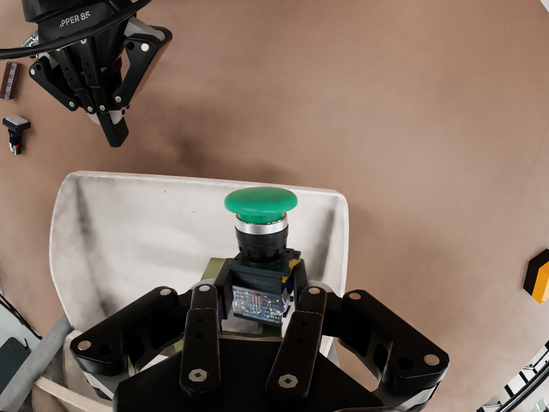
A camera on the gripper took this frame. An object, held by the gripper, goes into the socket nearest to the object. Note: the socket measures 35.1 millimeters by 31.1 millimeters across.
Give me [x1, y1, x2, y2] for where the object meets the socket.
[160, 140, 410, 390]
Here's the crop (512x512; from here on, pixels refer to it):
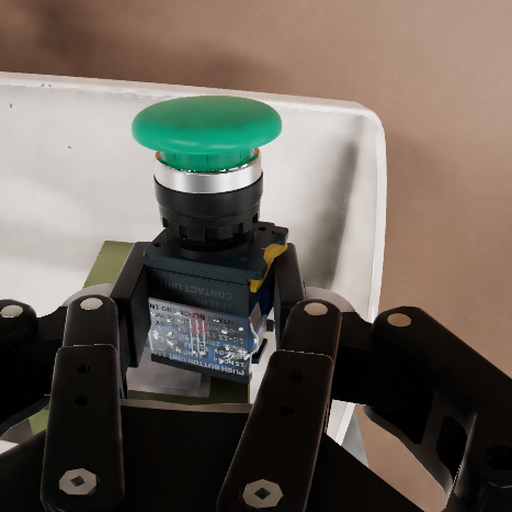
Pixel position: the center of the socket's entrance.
(150, 352)
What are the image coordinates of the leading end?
(215, 345)
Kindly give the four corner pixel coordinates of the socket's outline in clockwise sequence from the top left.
(108, 317), (206, 328), (199, 390), (87, 377)
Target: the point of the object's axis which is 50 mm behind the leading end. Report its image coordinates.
(209, 207)
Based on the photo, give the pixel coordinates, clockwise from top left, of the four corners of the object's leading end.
(187, 310), (275, 327), (249, 384), (151, 361)
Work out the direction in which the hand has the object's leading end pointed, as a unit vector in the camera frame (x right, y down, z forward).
[0.02, 0.95, 0.30]
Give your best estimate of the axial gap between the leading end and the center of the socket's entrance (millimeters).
5.4 mm
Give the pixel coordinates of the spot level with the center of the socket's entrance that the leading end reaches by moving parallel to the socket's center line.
(214, 356)
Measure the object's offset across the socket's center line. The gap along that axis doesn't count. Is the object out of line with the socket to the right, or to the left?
right
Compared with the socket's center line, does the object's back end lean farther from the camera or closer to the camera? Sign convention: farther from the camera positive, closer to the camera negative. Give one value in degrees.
1
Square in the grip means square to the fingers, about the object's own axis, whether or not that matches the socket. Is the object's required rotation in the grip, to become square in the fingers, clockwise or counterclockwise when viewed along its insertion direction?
Counterclockwise
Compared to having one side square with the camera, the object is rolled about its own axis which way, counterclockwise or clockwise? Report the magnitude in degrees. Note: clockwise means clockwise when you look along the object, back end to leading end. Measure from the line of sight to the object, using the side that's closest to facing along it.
clockwise, 22°
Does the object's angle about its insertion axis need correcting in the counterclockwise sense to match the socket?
Yes.
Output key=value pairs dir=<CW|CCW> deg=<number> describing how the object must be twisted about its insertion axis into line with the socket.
dir=CCW deg=17
